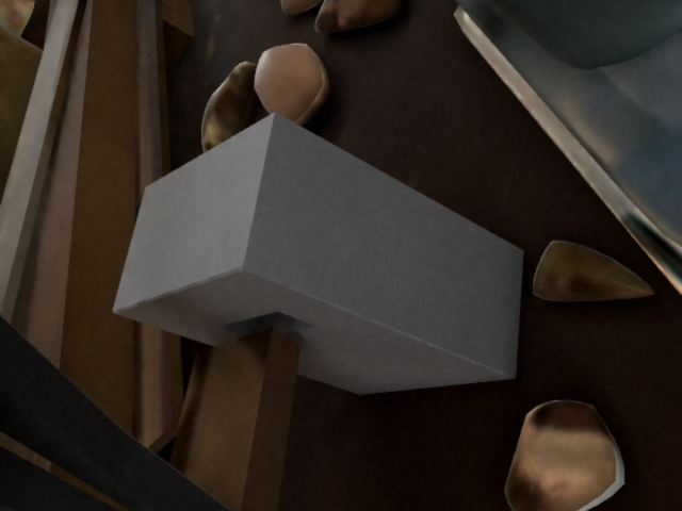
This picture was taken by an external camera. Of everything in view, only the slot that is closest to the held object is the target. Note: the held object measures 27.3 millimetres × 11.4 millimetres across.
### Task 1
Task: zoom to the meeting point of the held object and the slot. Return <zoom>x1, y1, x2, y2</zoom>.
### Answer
<zoom>130, 261, 380, 511</zoom>
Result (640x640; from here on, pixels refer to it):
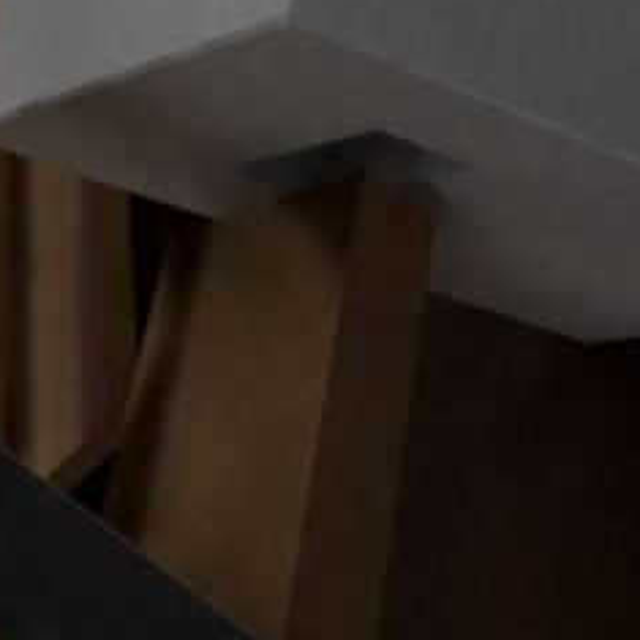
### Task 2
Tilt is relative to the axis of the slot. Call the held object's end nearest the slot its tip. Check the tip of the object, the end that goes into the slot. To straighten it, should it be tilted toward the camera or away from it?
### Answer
Toward the camera
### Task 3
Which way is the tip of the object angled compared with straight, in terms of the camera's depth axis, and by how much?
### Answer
Away from the camera, 17°
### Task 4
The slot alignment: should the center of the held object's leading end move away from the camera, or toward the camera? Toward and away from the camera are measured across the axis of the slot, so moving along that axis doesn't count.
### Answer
toward
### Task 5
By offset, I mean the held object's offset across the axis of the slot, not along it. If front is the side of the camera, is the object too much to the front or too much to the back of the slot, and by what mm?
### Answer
Too much to the back, 4.3 mm.
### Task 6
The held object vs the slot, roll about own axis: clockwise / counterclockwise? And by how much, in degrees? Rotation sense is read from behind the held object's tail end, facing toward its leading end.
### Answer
11 degrees clockwise
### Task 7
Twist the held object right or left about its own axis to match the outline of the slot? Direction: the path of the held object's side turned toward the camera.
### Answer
left
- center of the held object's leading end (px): (300, 228)
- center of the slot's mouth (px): (346, 168)
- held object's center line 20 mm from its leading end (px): (266, 403)
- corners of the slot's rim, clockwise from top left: (224, 168), (377, 129), (477, 167), (318, 201)
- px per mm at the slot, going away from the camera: 2.7
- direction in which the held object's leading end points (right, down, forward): [0.09, -0.78, 0.62]
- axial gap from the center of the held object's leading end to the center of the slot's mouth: 0.0061 m
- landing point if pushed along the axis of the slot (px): (310, 172)
